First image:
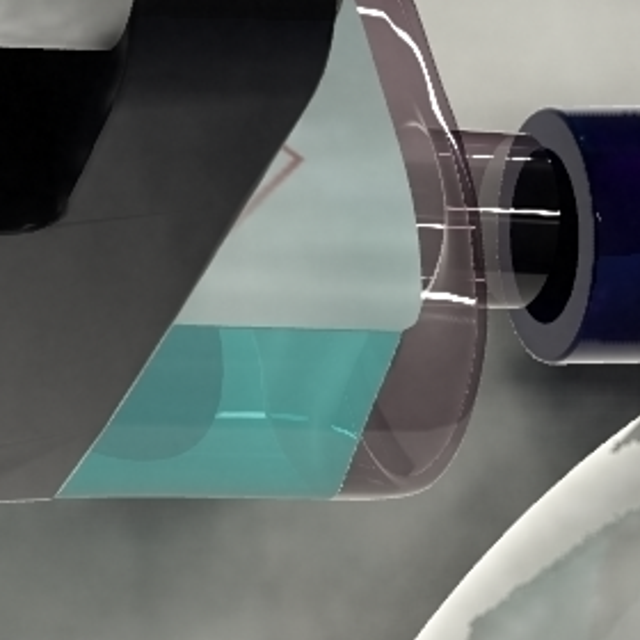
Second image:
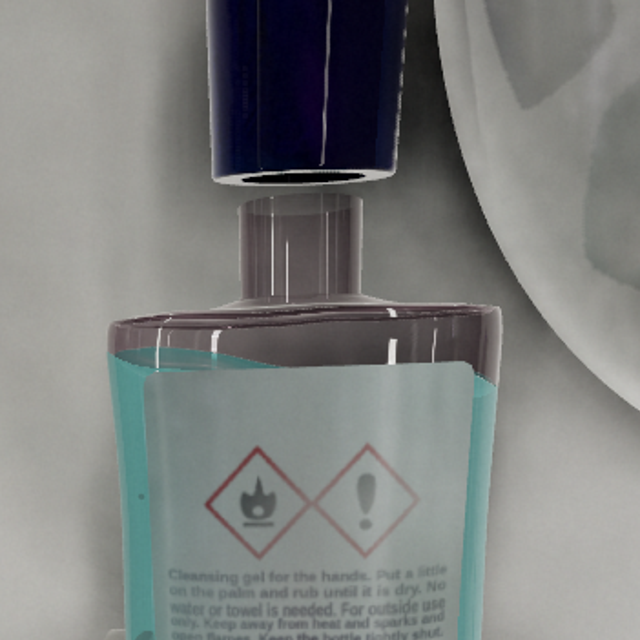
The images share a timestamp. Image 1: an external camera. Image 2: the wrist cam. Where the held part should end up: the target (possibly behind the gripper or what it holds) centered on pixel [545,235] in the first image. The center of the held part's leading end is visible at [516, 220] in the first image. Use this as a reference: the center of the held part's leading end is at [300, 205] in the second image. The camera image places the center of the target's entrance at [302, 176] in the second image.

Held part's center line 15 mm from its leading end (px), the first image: [356, 213]
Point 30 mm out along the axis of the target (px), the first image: [210, 242]
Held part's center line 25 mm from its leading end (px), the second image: [300, 415]
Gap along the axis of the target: 3 mm
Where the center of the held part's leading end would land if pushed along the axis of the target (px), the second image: [300, 175]
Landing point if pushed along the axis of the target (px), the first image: [550, 219]
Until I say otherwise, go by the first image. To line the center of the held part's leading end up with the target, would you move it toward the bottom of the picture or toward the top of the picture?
Down
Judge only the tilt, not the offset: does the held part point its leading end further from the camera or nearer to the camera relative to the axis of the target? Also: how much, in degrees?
4.5 degrees further
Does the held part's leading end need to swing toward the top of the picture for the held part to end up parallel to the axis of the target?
Yes
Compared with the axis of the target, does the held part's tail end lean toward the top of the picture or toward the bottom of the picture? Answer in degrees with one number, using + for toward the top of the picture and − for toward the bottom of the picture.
3.1
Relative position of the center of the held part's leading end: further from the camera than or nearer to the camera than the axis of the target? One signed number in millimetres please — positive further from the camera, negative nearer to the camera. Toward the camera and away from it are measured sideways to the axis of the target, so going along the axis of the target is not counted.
-1
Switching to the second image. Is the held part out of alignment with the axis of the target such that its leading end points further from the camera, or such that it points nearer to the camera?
Further
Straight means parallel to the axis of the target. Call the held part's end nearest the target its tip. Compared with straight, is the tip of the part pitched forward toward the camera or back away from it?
The tip is pitched back away from the camera.
